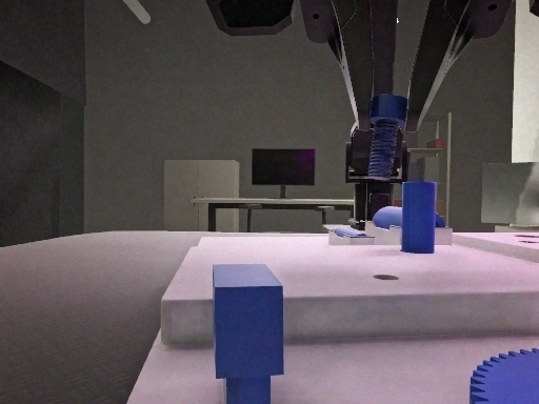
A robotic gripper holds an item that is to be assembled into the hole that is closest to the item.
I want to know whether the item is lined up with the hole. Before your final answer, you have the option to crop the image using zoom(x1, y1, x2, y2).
zoom(220, 30, 510, 320)
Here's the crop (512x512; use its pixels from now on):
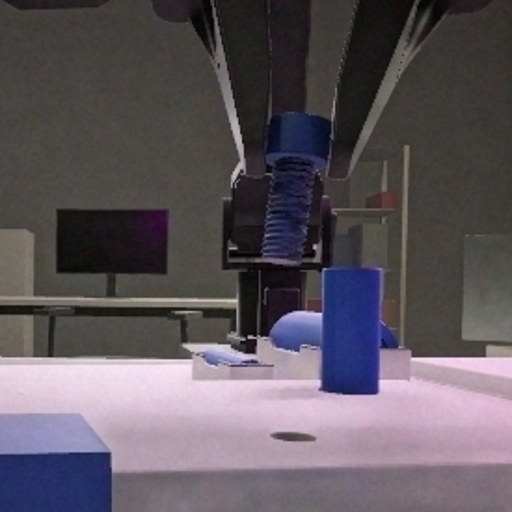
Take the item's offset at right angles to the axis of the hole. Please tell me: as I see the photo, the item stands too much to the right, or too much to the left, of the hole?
Too much to the left
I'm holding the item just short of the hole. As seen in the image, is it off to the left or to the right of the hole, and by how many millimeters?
To the left, 2.9 mm
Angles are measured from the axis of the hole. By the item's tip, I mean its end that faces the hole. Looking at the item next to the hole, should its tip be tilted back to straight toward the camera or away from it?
Its tip should be tilted back away from the camera.
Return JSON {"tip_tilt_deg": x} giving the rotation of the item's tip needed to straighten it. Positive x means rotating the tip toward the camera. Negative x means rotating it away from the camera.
{"tip_tilt_deg": -5.9}
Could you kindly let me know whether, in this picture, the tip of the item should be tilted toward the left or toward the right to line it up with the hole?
The tip should be tilted toward the right.
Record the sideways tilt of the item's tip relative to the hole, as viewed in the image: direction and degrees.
Left, 7.3°
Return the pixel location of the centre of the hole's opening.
[293, 436]
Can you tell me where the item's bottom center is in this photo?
[281, 261]
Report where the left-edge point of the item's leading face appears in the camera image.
[259, 258]
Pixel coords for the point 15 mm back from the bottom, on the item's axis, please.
[292, 187]
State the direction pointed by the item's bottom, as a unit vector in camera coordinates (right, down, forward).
[-0.16, 0.99, -0.04]
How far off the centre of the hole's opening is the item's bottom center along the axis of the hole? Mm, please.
35.2 mm
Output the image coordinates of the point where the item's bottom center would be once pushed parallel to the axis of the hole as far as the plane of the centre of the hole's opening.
[278, 437]
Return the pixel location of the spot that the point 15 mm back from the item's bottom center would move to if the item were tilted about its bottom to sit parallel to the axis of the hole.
[282, 186]
